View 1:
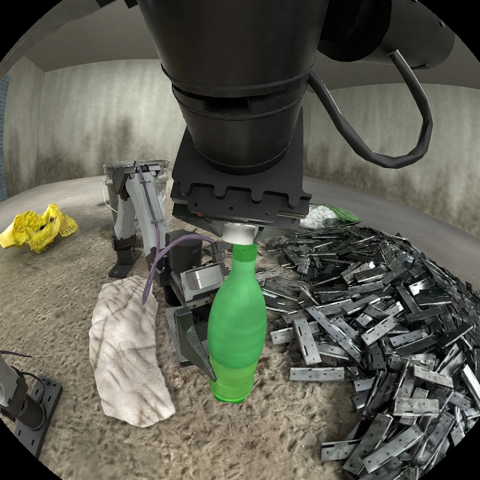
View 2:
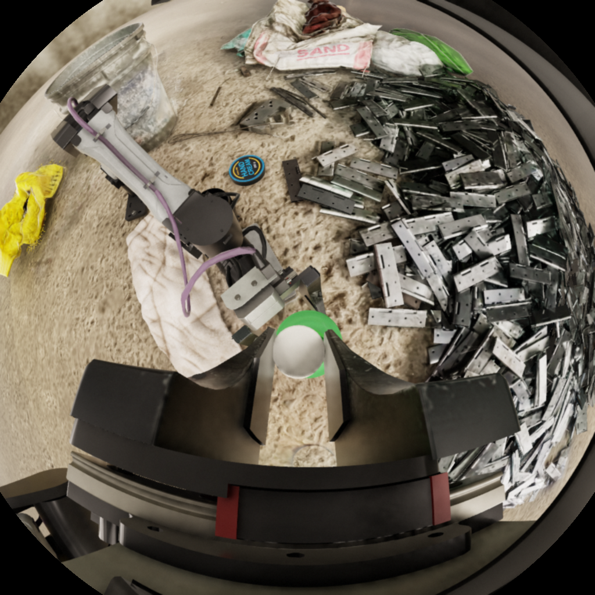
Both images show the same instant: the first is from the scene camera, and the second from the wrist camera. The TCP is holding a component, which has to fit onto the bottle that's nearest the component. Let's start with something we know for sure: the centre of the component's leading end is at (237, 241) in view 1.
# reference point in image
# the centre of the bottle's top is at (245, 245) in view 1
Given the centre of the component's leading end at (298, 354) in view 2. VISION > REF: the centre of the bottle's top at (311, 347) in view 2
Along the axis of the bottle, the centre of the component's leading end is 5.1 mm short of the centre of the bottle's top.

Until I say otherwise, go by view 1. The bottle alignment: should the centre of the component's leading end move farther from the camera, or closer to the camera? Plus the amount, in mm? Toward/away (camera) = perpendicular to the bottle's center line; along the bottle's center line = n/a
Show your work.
Leading end at (237, 241), bottle at (245, 245)
Gap along the axis ≈ 5.1 mm
Pushed straight on, it lands at (236, 246)
Its miss has a component of 1.6 px closer to the camera
Scale that way ≈ 0.43 px/mm
Offset = 1.6 / 0.43 = 3.7 mm
=> farther, 3.7 mm

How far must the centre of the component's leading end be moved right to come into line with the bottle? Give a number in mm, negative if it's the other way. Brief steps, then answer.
Leading end at (237, 241), bottle at (245, 245)
Gap along the axis ≈ 5.1 mm
Pushed straight on, it lands at (236, 246)
Its miss has a component of 8.5 px left
Scale that way ≈ 1.03 px/mm
Offset = 8.5 / 1.03 = 8.3 mm
=> 8.3

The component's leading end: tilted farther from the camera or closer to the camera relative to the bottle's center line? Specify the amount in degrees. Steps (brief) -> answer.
If it were straight, the component would be seen about 67° from end-on
It's seen about 80° from end-on
Its tail end leans 80 - 67 = 13° farther from the camera, so its leading end points closer to the camera
=> closer, 13 degrees

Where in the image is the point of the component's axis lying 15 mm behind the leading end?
(239, 226)

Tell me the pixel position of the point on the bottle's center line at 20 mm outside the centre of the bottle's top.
(247, 226)

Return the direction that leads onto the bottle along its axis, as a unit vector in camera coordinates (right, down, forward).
[-0.07, 0.92, 0.39]

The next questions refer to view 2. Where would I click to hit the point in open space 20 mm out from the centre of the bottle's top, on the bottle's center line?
(311, 349)

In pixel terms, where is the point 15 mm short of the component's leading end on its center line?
(298, 350)

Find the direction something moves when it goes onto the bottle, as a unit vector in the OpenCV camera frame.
[0.03, 0.17, 0.99]

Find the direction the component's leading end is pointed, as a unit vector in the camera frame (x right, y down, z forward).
[-0.02, 0.39, 0.92]

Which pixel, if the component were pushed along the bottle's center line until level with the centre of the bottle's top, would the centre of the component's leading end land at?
(298, 354)
